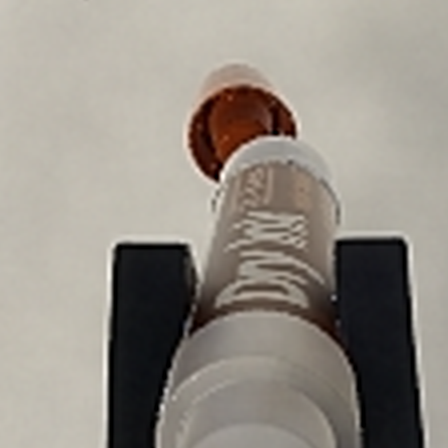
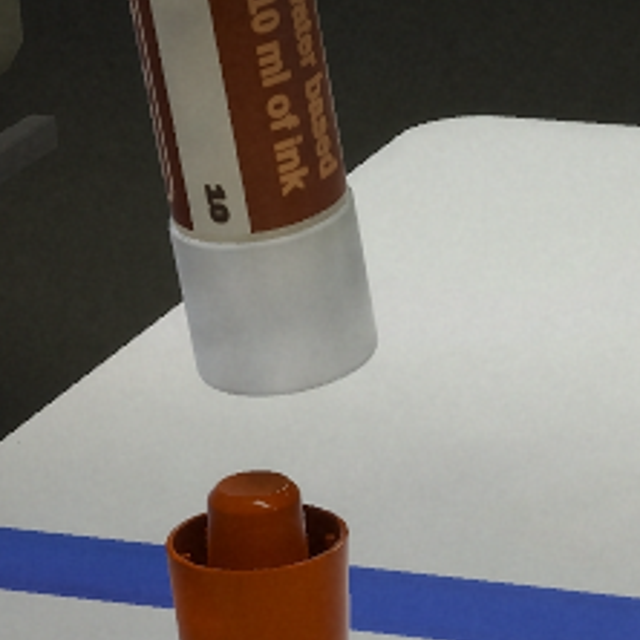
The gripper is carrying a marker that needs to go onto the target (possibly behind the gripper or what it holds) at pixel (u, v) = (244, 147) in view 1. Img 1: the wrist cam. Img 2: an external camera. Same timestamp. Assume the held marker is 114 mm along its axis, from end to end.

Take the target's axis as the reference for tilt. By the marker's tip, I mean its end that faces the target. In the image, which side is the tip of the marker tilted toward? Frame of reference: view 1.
Right

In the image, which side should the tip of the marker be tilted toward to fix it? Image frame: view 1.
Left

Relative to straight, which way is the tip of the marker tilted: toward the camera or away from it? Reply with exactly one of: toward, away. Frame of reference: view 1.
away

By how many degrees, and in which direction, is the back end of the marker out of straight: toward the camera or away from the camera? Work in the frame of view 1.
6°, toward the camera

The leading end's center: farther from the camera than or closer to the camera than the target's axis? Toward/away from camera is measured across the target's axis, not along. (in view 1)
farther

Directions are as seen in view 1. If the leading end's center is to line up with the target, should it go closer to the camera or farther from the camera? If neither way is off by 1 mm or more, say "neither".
closer
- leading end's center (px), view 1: (277, 192)
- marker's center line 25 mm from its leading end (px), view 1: (274, 235)
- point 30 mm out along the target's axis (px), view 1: (254, 209)
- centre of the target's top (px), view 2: (252, 484)
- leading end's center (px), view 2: (288, 356)
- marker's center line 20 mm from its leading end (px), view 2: (253, 169)
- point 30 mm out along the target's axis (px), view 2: (230, 192)
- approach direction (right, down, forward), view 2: [0.05, 0.94, 0.33]
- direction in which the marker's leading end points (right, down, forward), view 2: [0.14, 0.90, 0.41]
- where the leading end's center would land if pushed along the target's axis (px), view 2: (296, 465)
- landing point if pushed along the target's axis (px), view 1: (272, 169)

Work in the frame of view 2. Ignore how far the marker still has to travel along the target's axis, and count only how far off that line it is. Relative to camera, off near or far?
Far
